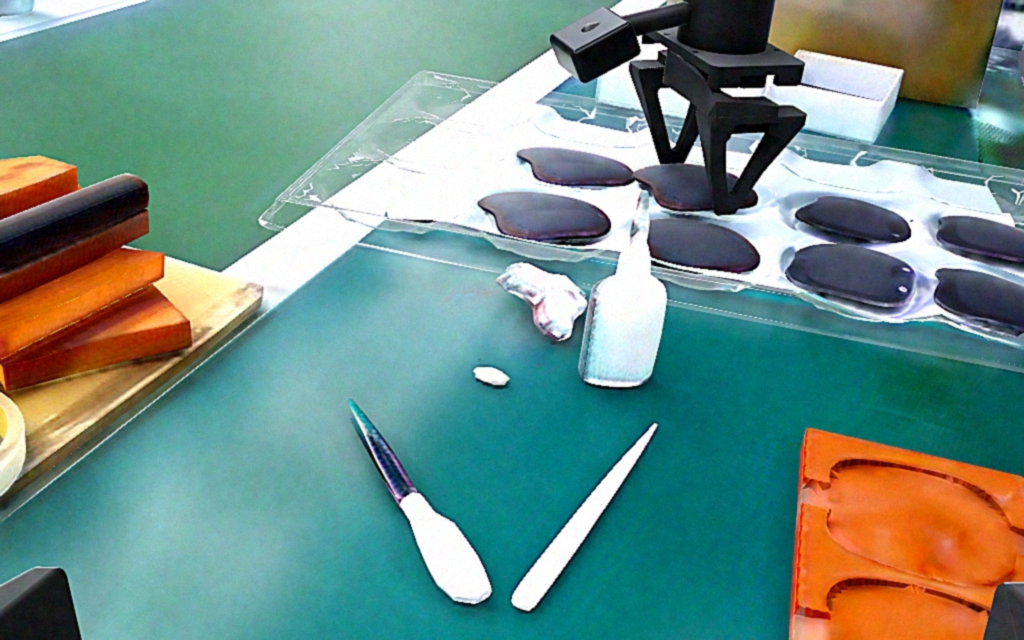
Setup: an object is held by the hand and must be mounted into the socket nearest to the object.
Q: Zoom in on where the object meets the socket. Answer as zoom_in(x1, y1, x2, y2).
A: zoom_in(550, 0, 860, 310)
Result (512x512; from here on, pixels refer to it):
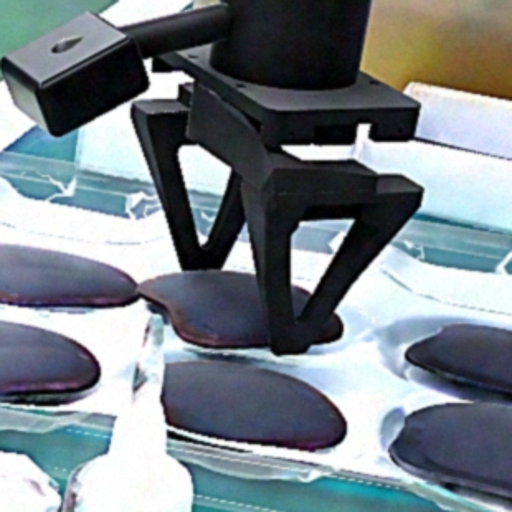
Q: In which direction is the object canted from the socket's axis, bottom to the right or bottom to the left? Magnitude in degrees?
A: right, 1°
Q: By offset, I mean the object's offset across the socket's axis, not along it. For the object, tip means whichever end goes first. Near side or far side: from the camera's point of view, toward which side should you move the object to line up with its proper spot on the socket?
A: Far side
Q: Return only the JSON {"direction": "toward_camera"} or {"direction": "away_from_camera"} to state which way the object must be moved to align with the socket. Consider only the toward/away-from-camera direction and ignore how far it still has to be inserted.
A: {"direction": "away_from_camera"}
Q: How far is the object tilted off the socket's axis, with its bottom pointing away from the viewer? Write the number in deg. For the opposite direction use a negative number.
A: +1
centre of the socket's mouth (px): [264, 311]
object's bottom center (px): [237, 313]
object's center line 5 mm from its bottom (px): [239, 302]
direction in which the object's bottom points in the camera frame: [-0.08, 0.87, 0.48]
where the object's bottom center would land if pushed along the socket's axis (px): [235, 326]
